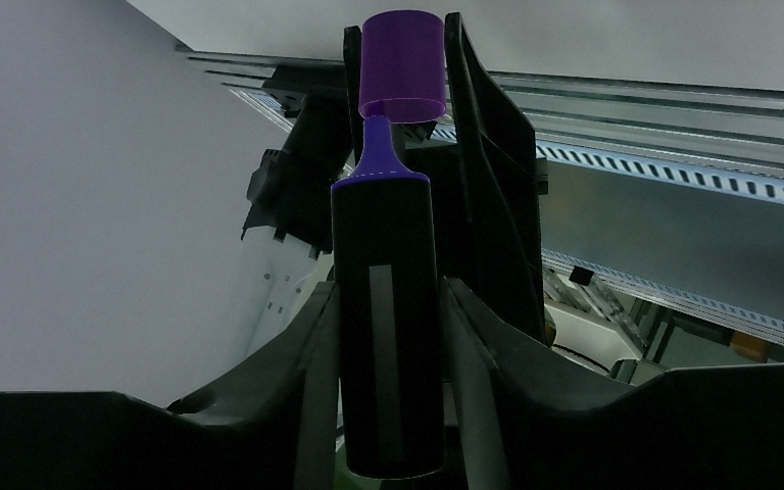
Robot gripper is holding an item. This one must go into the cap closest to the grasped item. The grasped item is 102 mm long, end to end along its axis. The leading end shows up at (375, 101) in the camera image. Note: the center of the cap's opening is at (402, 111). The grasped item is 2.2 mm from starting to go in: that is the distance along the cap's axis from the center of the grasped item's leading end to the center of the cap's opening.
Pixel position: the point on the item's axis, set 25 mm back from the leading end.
(380, 181)
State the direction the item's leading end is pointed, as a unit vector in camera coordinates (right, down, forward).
[-0.06, -0.96, 0.27]
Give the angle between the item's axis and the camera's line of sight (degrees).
60
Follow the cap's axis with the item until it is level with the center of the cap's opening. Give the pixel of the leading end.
(375, 94)
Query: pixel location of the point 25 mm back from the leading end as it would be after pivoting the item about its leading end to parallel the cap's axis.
(374, 182)
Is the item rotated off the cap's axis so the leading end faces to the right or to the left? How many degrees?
4° left
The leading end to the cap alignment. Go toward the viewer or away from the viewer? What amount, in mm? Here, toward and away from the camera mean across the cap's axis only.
10.0 mm away
